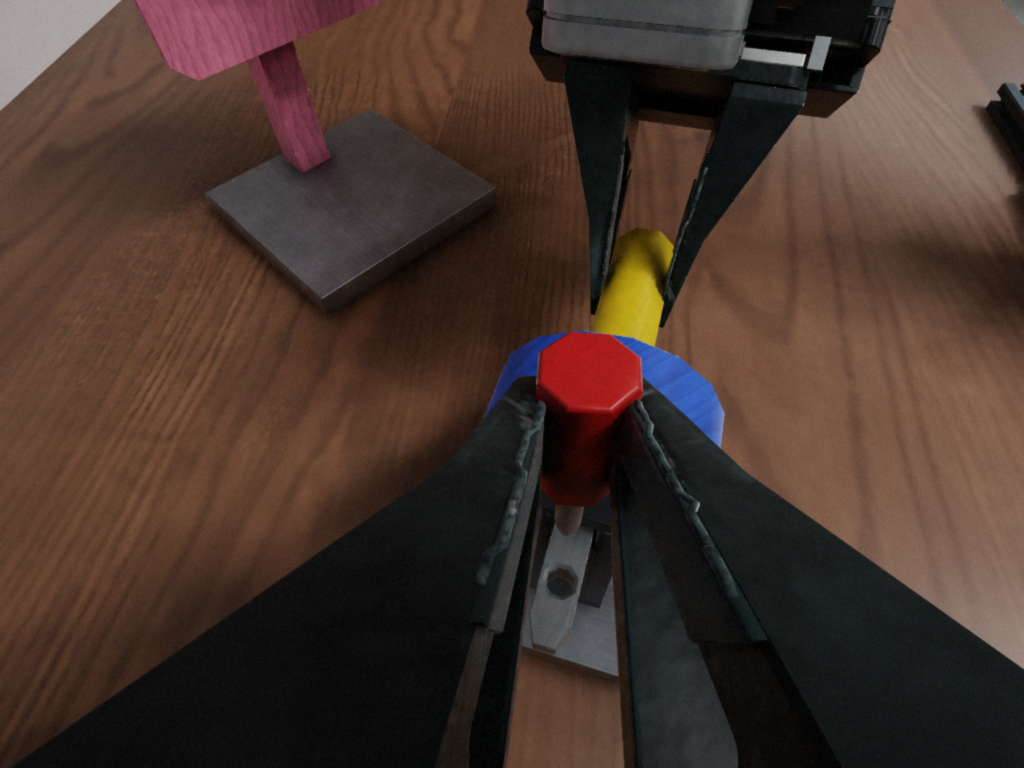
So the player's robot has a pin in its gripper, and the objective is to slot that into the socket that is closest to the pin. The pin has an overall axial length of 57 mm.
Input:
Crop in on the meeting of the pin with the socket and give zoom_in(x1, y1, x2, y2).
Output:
zoom_in(470, 430, 680, 640)
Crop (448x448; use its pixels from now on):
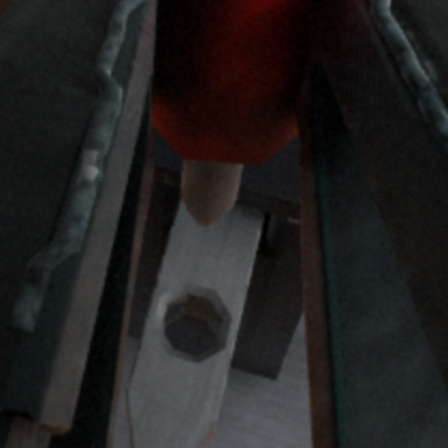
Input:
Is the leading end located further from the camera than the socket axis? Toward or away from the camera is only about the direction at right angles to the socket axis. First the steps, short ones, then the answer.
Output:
Leading end at (205, 216), socket at (192, 321)
Gap along the axis ≈ 28.3 mm
Pushed straight in, it lands at (193, 298)
Its miss has a component of 22.9 px further from the camera
Scale that way ≈ 8.28 px/mm
Offset = 22.9 / 8.28 = 2.8 mm
Final answer: yes
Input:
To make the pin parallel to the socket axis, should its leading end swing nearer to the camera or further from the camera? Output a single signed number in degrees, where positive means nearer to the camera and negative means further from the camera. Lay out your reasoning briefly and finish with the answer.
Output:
If it were straight, the pin would be seen about 20° from end-on
It's seen about 24° from end-on
Its upper end leans 24 - 20 = 4° further from the camera, so its leading end points nearer to the camera
Final answer: -4
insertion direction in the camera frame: [0.03, 0.56, 0.82]
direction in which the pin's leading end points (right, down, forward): [0.01, 0.61, 0.79]
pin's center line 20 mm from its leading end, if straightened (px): (216, 137)
